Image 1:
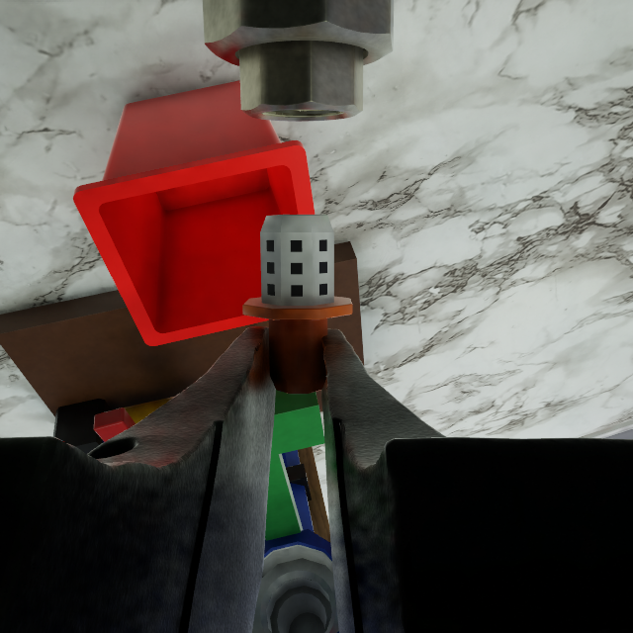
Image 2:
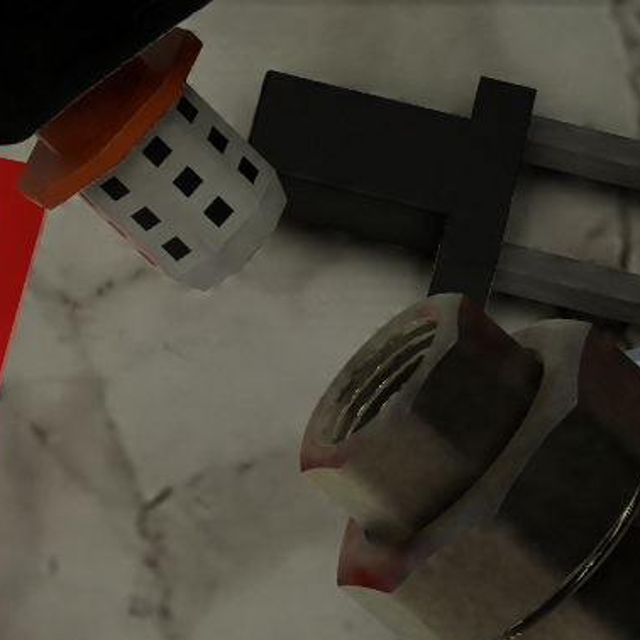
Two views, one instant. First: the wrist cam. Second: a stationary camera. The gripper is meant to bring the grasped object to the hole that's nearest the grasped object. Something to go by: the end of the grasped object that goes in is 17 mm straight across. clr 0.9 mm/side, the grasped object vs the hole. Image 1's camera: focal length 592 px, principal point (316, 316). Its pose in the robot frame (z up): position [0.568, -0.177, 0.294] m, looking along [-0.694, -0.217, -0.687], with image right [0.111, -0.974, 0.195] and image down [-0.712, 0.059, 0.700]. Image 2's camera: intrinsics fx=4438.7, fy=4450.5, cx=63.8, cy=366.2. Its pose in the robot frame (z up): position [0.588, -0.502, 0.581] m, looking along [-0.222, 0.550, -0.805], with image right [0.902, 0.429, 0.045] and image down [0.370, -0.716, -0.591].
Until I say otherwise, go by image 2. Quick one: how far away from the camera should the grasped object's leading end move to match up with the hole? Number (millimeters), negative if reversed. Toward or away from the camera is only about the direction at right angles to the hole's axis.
-1
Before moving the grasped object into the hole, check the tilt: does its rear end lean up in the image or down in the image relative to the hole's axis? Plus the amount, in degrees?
up, 3 degrees
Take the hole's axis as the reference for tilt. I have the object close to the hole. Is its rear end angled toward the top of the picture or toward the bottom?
Top
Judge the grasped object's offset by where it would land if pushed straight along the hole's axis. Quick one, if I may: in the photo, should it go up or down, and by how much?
Down, 1 mm
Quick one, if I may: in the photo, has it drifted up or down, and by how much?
Up, 1 mm
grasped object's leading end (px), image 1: (297, 214)
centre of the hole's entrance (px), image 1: (302, 115)
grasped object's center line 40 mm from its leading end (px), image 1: (299, 379)
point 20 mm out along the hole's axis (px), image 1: (304, 204)
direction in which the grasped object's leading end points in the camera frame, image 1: [-0.01, -0.99, -0.15]
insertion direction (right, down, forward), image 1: [-0.01, -0.98, -0.21]
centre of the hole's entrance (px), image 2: (375, 377)
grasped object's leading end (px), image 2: (239, 244)
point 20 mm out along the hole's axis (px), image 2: (249, 266)
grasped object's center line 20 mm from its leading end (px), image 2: (118, 126)
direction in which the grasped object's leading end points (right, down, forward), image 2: [0.70, 0.66, 0.28]
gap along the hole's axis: 22 mm
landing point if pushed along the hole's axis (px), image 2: (379, 367)
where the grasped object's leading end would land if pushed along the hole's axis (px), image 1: (295, 115)
